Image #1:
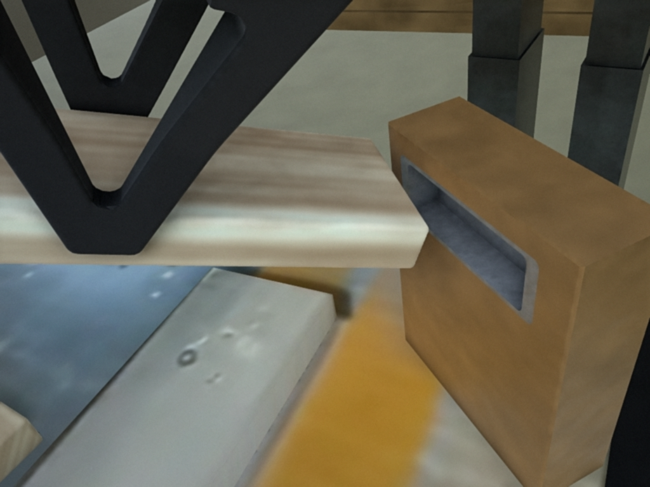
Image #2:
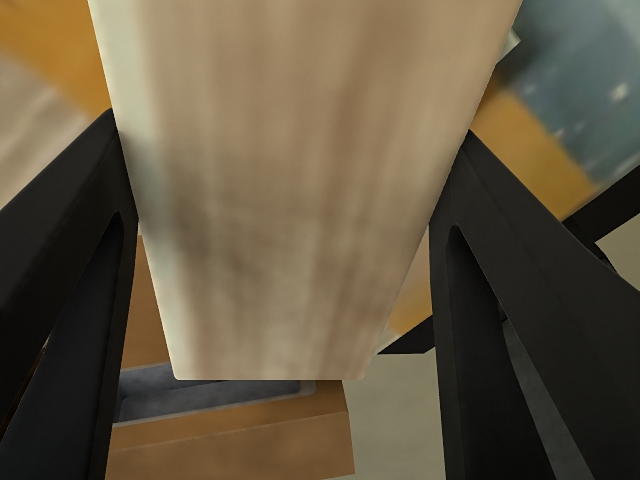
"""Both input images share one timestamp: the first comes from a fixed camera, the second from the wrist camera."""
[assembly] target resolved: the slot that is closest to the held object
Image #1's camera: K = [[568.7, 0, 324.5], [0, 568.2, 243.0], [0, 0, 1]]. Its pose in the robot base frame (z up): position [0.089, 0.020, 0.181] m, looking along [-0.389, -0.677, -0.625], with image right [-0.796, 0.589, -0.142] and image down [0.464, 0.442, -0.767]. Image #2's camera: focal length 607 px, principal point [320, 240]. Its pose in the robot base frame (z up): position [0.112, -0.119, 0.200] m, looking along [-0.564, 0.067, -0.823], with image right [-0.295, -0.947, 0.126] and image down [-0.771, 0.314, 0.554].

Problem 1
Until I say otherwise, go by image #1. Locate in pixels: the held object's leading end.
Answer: [391, 198]
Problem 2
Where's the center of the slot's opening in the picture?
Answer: [459, 231]
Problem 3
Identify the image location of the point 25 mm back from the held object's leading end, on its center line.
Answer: [309, 193]
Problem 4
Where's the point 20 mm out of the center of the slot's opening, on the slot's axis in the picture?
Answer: [395, 258]
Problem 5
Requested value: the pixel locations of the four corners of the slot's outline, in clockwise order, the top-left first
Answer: [407, 162], [527, 258], [521, 313], [410, 211]
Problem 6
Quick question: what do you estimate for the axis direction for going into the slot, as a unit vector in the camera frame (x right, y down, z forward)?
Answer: [0.90, -0.37, 0.25]
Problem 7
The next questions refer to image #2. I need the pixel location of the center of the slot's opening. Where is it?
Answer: [203, 382]
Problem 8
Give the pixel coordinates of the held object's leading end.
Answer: [270, 356]
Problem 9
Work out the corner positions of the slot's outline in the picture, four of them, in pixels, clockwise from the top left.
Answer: [112, 373], [295, 343], [301, 392], [101, 425]
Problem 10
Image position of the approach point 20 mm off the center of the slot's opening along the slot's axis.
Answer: [187, 328]
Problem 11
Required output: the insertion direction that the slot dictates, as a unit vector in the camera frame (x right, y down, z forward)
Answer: [0.10, 0.82, 0.57]
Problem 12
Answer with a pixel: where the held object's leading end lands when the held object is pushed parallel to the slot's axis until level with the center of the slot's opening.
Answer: [275, 381]
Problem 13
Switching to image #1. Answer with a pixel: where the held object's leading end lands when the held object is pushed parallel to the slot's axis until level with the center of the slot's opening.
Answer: [419, 186]
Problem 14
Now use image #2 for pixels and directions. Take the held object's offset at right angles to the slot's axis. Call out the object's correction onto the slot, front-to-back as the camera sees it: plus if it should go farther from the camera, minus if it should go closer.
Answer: +7 mm
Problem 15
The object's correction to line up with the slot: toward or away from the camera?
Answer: Away
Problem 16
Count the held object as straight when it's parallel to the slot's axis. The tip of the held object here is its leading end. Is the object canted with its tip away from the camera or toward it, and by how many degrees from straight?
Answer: Tip away from the camera, 23°
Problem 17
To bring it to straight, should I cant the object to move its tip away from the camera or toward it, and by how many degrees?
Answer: Tip toward the camera, 23°
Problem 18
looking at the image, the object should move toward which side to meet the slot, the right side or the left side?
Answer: the left side
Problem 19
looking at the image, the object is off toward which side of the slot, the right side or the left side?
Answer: the right side
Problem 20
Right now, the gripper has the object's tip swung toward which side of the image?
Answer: Left
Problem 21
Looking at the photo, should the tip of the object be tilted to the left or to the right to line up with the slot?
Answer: To the right.
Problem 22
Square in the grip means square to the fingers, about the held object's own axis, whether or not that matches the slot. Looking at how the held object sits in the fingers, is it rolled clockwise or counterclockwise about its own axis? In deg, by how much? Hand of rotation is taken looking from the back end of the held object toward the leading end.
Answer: Counterclockwise, 1°
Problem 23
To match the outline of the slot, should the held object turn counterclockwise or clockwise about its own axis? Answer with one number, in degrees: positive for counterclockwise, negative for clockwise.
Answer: 5
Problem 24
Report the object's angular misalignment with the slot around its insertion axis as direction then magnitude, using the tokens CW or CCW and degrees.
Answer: CW 5
